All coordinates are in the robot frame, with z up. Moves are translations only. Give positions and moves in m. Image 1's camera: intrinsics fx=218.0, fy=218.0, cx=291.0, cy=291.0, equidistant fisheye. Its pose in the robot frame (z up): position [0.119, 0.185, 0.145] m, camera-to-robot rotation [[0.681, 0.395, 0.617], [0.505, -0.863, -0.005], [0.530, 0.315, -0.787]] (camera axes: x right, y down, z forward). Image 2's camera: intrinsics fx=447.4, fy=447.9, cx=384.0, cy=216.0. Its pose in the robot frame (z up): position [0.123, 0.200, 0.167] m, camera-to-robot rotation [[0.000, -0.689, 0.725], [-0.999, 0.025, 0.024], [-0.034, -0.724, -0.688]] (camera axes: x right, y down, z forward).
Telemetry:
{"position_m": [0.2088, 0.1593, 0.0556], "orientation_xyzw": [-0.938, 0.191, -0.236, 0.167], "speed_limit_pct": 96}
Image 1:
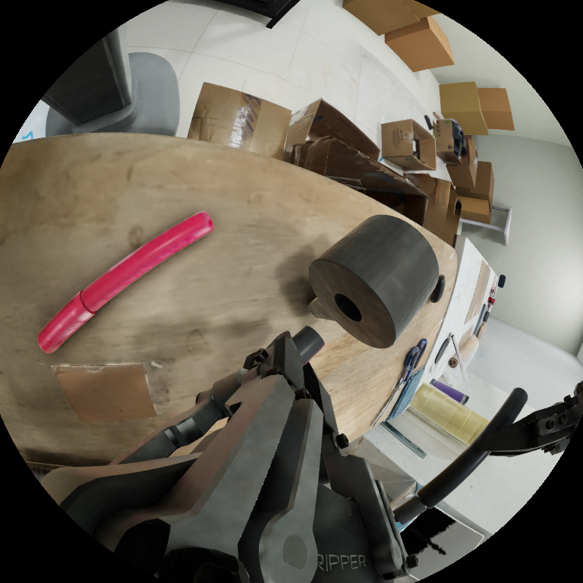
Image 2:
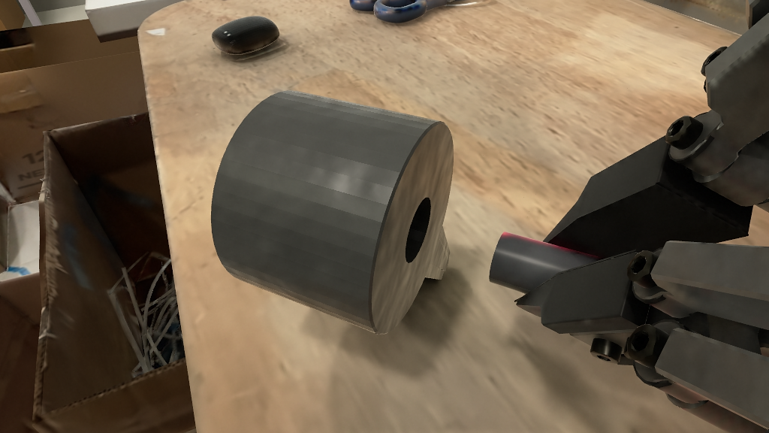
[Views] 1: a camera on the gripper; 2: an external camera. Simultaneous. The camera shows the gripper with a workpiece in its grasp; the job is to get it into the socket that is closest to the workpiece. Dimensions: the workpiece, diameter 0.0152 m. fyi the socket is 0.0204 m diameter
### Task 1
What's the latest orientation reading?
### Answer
[-0.938, 0.191, -0.236, 0.167]
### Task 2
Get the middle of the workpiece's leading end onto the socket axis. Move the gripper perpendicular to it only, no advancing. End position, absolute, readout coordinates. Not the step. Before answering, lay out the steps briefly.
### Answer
Now at [0.2088, 0.1593, 0.0556]
Move by [-0.0017, 0.0008, 0.0032]
x: 0.2088 - 0.0017 = 0.2071
y: 0.1593 + 0.0008 = 0.1601
z: 0.0556 + 0.0032 = 0.0588
Final answer: [0.2071, 0.1601, 0.0588]
